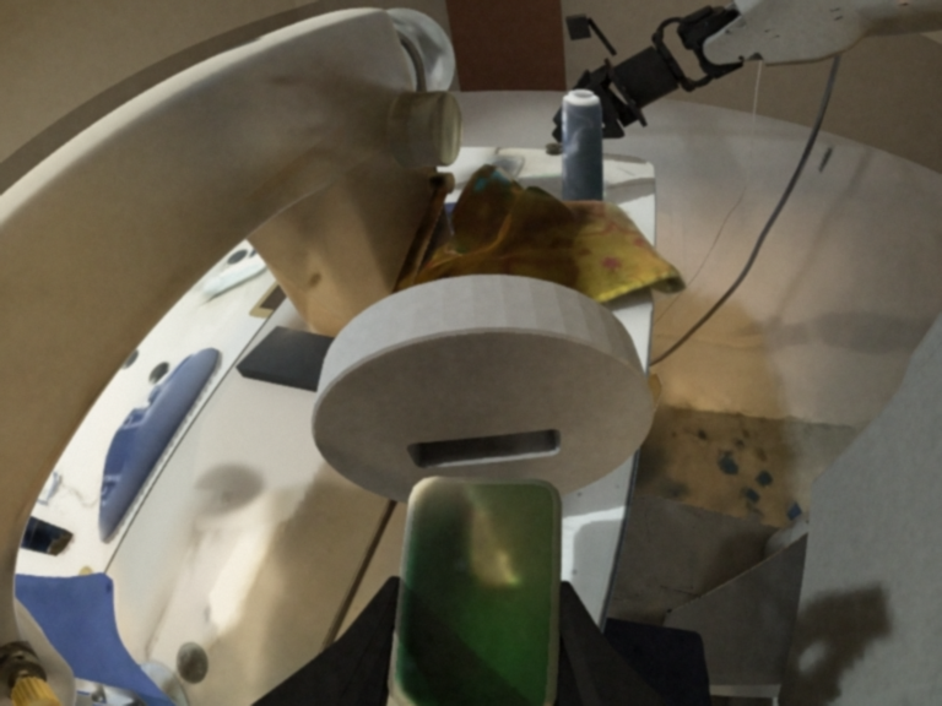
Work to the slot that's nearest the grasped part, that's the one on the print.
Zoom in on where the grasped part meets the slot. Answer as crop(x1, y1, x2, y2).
crop(300, 276, 730, 706)
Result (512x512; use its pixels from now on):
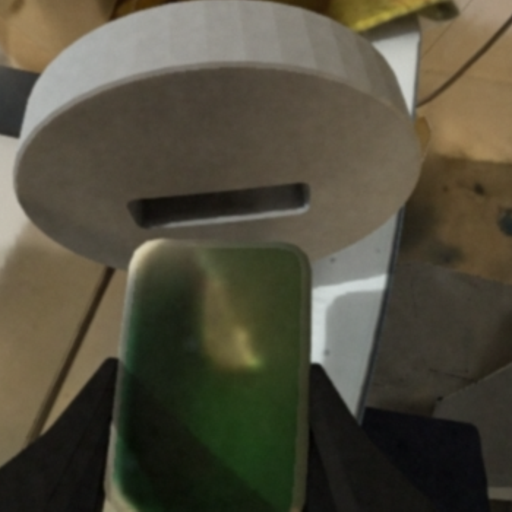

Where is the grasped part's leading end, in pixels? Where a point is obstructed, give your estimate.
(222, 245)

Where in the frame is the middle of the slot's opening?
(220, 207)

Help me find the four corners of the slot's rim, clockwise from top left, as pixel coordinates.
(123, 200), (311, 181), (309, 212), (138, 229)

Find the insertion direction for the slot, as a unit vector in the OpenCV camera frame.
[-0.04, -0.75, 0.66]

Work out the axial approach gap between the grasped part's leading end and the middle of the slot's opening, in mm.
12

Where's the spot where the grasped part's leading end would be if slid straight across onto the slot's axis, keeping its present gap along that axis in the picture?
(222, 245)

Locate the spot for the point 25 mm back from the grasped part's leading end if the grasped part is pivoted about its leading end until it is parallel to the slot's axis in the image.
(228, 333)

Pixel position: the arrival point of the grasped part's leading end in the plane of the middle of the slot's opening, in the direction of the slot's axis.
(220, 208)

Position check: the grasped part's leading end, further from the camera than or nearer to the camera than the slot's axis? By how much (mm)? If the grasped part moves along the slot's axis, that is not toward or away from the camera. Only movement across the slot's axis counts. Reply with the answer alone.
0 mm

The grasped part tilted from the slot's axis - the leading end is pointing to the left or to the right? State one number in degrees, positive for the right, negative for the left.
7

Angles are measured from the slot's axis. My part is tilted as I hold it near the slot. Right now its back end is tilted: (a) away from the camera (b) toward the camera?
a

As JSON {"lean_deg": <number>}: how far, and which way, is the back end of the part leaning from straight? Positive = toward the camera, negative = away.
{"lean_deg": -7}

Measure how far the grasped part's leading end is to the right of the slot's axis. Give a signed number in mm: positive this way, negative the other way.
0

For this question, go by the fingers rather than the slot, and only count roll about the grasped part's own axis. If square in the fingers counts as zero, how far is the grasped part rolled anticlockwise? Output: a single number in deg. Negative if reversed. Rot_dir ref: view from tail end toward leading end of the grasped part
7
